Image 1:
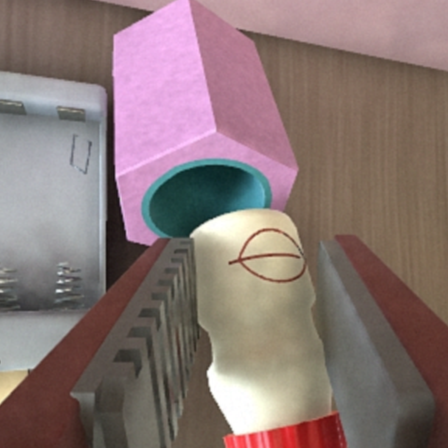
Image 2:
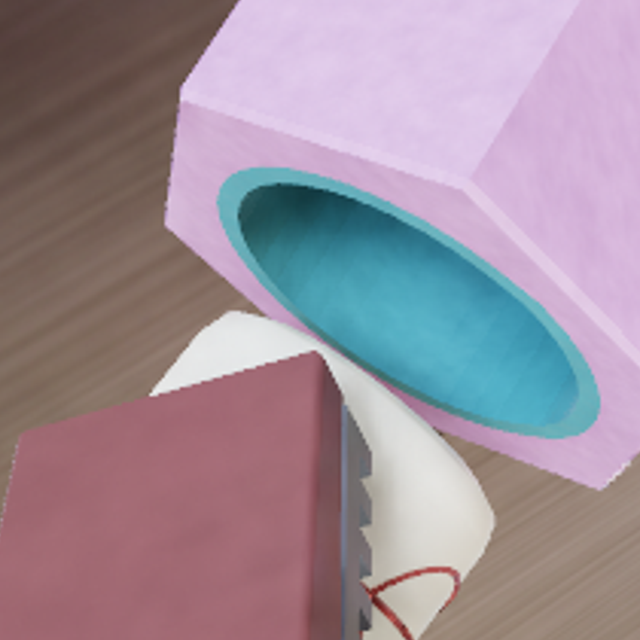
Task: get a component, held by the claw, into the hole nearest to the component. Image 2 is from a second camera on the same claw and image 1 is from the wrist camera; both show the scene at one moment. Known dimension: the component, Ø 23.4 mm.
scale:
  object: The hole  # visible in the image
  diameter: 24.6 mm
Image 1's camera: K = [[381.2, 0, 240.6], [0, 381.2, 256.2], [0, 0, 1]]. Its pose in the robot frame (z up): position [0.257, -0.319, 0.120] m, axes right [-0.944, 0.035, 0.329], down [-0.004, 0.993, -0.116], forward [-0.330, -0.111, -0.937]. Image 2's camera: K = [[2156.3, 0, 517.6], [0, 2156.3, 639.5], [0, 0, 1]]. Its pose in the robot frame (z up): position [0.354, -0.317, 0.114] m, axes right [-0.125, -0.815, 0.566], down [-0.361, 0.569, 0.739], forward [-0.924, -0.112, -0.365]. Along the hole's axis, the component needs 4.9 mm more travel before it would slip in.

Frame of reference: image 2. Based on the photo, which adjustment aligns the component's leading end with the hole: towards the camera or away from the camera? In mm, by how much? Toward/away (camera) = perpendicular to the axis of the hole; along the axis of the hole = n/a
Towards, 6.3 mm
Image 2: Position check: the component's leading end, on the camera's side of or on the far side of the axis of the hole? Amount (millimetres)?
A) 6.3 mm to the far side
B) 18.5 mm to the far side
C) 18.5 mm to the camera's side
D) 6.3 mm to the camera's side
A
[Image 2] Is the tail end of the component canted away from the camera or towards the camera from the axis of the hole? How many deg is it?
Away, 8°
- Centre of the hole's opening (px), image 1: (208, 208)
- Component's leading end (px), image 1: (239, 231)
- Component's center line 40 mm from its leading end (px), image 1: (285, 436)
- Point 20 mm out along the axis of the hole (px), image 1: (223, 293)
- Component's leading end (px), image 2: (368, 410)
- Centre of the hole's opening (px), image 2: (406, 310)
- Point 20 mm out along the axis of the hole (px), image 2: (244, 573)
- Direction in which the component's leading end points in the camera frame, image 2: [0.60, -0.79, 0.15]
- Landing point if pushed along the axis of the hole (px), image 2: (405, 350)
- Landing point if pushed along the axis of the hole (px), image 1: (235, 213)
